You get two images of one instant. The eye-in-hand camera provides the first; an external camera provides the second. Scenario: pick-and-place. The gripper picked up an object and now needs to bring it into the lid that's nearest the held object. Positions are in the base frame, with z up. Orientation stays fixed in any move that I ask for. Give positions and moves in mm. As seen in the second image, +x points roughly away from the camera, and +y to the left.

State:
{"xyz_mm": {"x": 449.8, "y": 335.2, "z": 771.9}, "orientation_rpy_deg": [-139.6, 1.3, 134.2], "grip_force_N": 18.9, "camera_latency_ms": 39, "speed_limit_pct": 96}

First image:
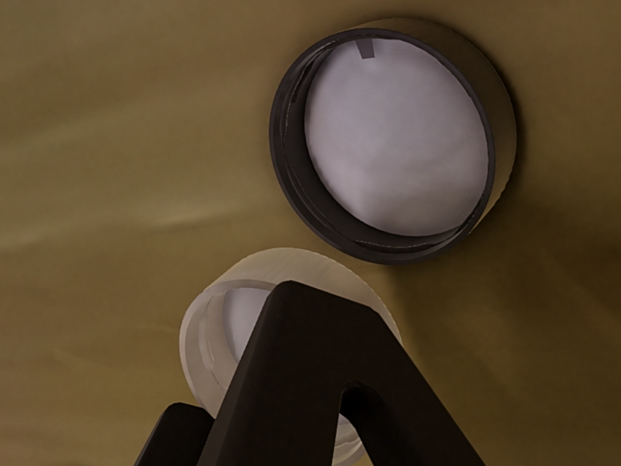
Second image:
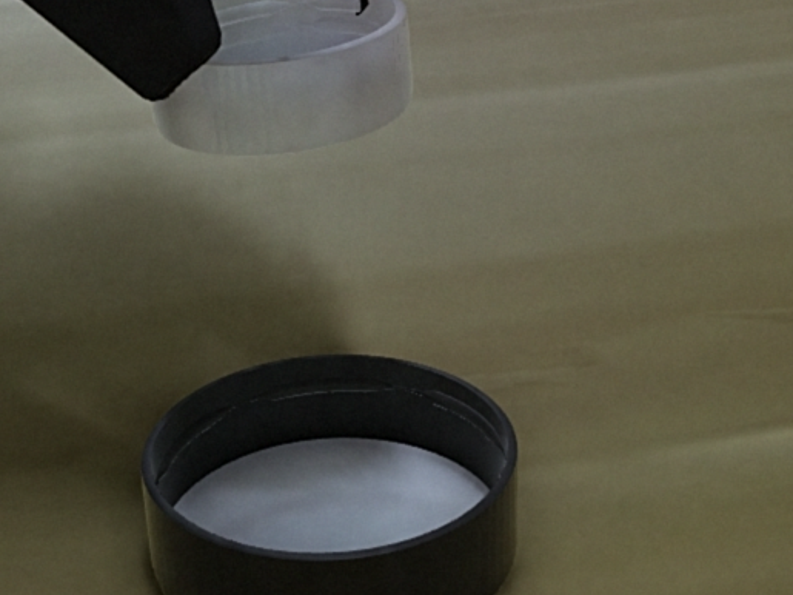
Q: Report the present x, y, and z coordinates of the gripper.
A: {"x": 449.8, "y": 335.2, "z": 771.9}

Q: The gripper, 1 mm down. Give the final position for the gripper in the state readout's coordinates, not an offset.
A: {"x": 449.8, "y": 335.2, "z": 770.9}
